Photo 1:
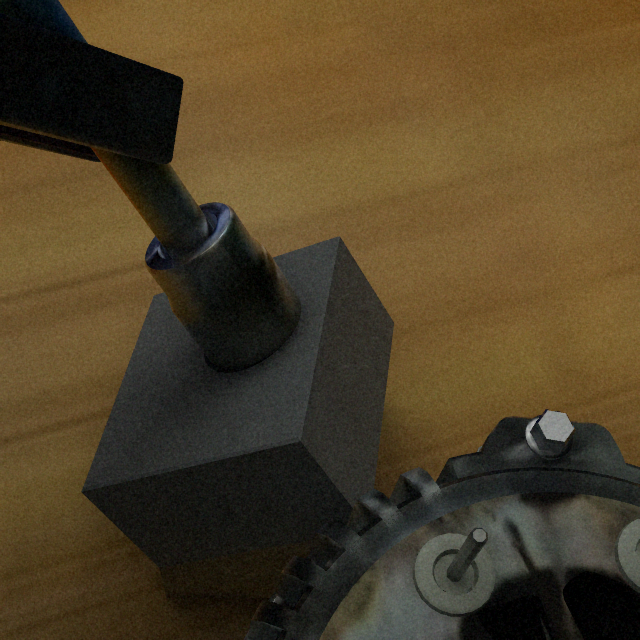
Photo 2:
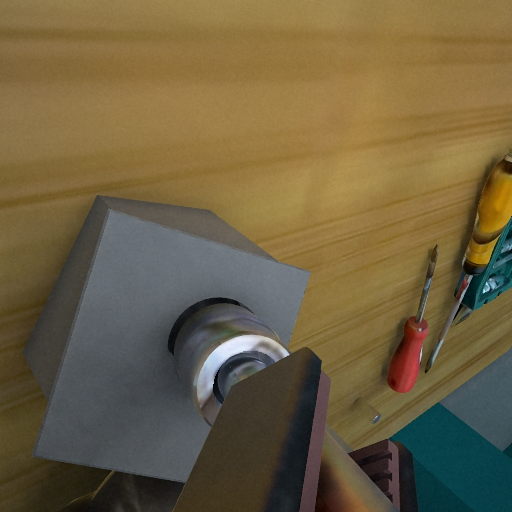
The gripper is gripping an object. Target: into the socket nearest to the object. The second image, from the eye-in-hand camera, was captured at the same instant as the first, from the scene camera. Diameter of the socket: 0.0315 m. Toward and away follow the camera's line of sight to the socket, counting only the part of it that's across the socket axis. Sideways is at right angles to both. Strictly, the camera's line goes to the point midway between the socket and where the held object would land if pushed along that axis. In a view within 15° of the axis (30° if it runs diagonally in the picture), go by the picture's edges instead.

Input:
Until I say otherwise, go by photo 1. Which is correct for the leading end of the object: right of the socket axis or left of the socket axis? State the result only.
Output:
Right

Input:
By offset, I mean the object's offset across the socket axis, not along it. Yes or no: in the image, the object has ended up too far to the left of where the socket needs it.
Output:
No

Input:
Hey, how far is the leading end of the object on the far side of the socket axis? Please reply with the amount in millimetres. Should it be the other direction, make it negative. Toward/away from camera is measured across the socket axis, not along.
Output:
-1.6

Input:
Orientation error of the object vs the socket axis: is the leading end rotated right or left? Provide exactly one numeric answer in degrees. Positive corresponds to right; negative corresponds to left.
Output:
-1

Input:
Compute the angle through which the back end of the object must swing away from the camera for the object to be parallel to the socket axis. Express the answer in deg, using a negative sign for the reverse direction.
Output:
-1

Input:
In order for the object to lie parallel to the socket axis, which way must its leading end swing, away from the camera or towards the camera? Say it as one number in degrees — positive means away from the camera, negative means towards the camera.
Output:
1

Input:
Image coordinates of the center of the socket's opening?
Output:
(251, 330)

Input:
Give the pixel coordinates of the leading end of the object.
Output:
(254, 329)

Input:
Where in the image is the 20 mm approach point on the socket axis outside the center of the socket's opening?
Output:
(214, 280)

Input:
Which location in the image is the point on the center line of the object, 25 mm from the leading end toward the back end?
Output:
(208, 265)

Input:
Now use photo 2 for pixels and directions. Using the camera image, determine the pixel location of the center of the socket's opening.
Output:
(217, 345)

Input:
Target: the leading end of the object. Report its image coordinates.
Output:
(221, 349)

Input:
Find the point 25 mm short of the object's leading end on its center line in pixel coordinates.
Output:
(238, 372)

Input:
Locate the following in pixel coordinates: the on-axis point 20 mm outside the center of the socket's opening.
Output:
(229, 364)

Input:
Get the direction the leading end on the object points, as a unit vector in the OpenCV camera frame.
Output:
[-0.26, -0.07, 0.96]

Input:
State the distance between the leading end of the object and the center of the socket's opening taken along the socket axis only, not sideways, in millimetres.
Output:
0.6

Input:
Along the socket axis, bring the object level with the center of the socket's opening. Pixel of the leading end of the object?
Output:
(221, 349)

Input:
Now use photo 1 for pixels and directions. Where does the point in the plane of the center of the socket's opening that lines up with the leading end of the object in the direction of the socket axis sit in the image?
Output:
(255, 330)
